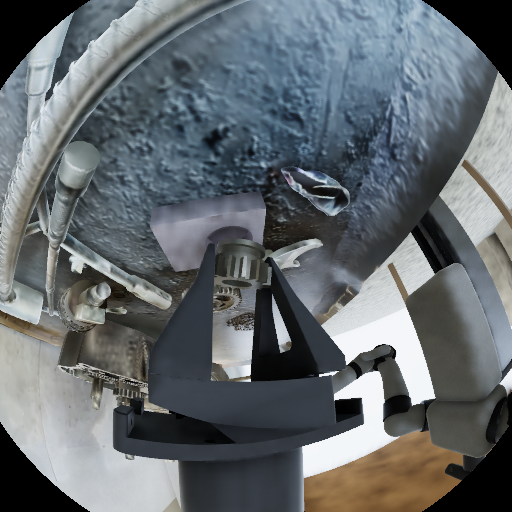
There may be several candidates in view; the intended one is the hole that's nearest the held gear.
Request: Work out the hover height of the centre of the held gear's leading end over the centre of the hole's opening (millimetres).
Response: 7.9

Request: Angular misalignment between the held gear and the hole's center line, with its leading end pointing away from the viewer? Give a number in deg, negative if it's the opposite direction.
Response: -13

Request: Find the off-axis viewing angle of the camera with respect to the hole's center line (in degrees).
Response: 53

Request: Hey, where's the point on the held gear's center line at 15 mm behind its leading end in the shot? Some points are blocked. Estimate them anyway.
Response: (238, 272)

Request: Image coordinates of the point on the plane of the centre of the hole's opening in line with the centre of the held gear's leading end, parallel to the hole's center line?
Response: (239, 238)

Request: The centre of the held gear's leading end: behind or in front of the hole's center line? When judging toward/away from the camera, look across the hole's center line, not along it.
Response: in front

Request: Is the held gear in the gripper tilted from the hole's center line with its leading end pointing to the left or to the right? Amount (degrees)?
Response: 18 deg right

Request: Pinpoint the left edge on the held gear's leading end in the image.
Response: (217, 246)

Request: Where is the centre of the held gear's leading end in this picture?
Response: (241, 248)

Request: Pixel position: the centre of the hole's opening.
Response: (229, 242)
